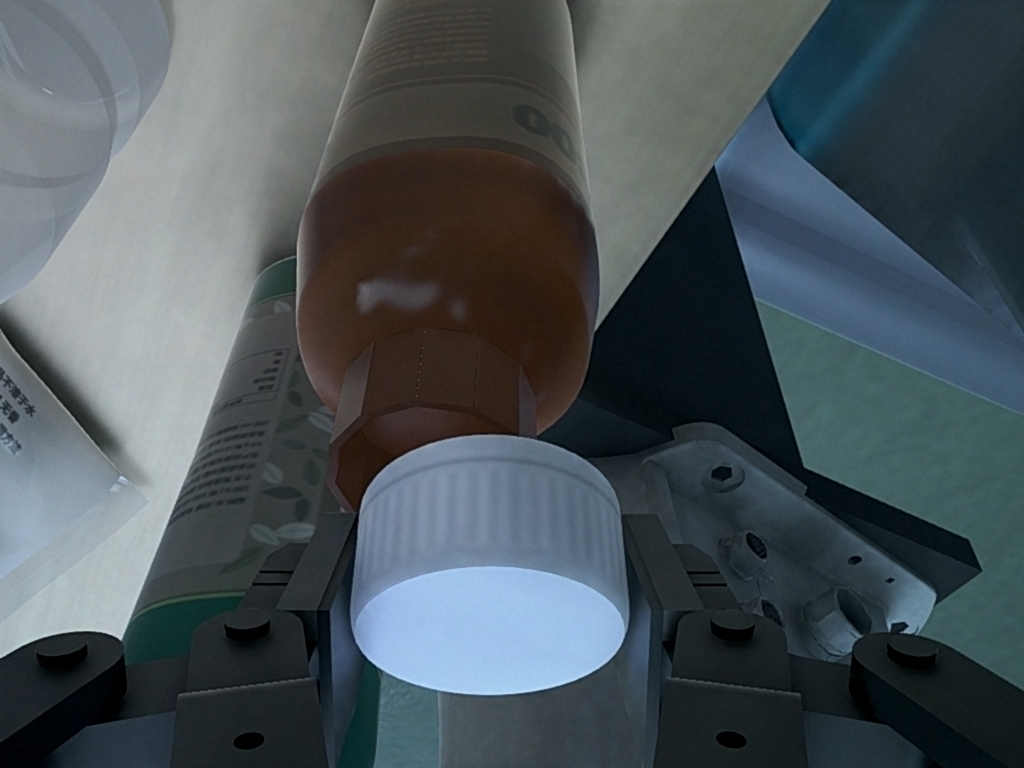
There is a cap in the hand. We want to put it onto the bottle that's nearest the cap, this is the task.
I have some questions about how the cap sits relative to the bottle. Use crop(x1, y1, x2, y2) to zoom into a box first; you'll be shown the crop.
crop(300, 168, 900, 768)
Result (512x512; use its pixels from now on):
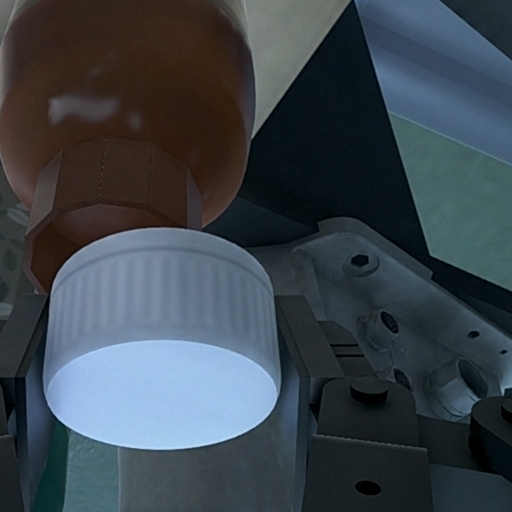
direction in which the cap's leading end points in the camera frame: [-0.01, -0.75, 0.67]
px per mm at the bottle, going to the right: 5.5
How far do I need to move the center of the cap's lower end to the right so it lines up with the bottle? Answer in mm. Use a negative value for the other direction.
-9.5
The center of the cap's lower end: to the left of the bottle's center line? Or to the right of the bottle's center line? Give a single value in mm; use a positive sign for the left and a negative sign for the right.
-9.5
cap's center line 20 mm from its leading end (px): (162, 395)
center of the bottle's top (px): (111, 264)
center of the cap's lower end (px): (162, 292)
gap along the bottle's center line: 6.9 mm
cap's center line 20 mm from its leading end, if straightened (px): (159, 387)
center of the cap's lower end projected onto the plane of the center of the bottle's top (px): (163, 263)
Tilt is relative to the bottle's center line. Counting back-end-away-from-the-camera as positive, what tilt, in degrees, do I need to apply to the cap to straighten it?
-7 degrees
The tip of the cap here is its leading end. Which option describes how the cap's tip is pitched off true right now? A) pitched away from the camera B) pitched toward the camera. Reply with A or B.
B
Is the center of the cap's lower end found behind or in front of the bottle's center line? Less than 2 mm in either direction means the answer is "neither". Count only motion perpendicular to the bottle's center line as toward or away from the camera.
neither
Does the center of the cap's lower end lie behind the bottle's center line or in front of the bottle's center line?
in front
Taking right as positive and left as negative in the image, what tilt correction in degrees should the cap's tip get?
2°
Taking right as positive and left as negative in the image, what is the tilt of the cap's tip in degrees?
-2°
